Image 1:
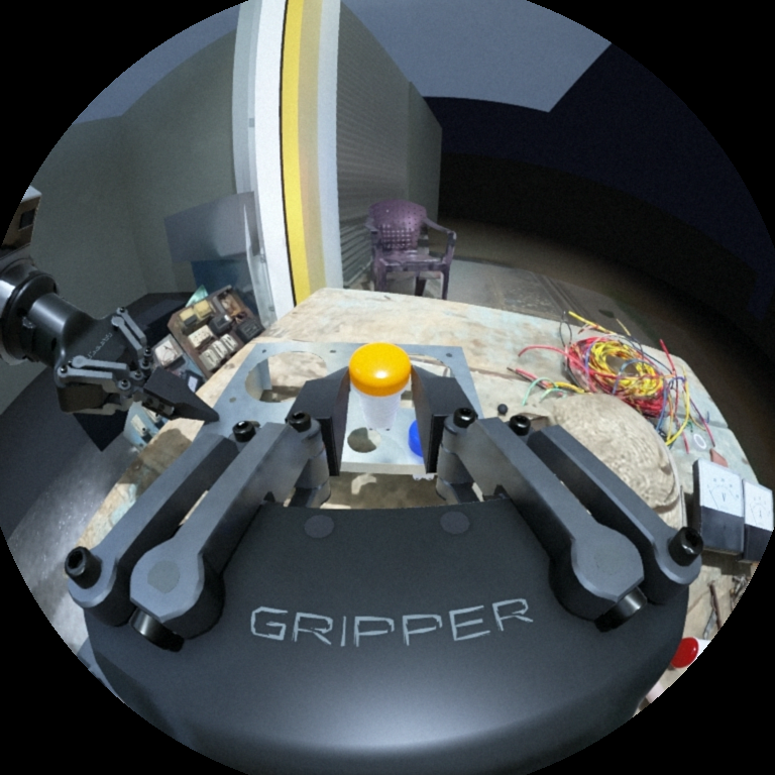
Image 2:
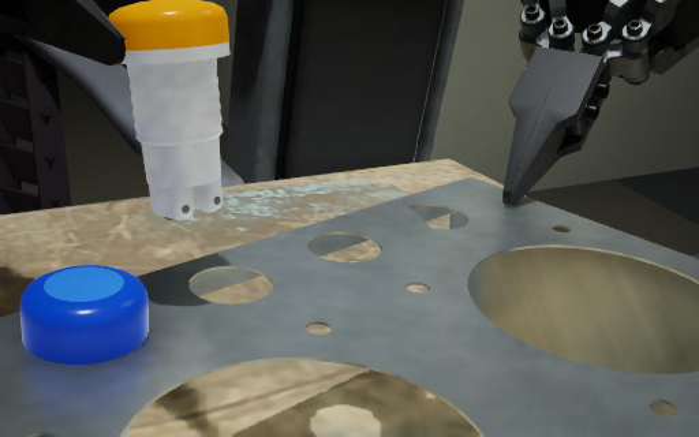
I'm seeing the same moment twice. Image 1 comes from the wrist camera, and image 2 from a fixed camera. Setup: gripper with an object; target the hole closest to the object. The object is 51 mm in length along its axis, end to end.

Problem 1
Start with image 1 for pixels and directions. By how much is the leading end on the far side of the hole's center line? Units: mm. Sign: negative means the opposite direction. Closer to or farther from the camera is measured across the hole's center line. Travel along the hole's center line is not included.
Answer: -5.7
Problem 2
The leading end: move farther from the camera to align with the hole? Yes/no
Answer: Yes
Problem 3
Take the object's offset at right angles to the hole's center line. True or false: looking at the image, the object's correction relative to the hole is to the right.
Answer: False
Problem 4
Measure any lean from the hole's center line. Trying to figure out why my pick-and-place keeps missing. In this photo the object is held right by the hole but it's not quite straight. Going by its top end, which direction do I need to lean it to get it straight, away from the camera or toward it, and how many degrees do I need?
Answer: Away from the camera, 9.4°
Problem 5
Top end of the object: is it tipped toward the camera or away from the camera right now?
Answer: toward
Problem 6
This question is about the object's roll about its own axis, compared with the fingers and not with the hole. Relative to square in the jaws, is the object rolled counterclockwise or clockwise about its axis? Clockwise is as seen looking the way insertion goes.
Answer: Clockwise
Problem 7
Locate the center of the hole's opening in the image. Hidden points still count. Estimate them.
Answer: x=364, y=439
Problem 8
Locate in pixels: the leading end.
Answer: x=379, y=423
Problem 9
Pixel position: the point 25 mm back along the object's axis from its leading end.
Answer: x=379, y=395
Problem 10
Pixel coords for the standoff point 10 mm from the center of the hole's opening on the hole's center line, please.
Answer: x=363, y=428
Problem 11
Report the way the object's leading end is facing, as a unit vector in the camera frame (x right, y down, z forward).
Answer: [-0.02, 0.66, 0.76]
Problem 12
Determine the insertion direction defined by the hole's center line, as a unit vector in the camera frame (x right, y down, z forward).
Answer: [-0.02, 0.77, 0.64]
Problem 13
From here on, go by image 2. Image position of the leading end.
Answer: x=188, y=213
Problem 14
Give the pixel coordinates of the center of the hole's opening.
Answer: x=231, y=284
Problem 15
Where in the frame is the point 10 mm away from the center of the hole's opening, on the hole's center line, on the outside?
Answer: x=232, y=248
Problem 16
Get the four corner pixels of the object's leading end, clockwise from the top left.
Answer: x=151, y=216, x=197, y=204, x=225, y=211, x=178, y=224
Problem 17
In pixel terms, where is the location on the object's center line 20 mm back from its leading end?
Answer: x=179, y=132
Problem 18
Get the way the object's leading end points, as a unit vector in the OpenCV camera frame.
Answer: [0.05, 0.96, 0.28]
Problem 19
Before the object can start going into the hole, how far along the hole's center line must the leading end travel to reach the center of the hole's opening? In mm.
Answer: 20.2 mm
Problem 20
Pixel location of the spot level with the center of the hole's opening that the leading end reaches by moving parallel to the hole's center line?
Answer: x=187, y=288
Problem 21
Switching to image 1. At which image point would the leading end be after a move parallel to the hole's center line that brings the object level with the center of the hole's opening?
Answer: x=379, y=446
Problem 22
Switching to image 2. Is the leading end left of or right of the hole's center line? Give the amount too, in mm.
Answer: 10.9 mm left
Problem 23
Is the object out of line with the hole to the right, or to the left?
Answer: left
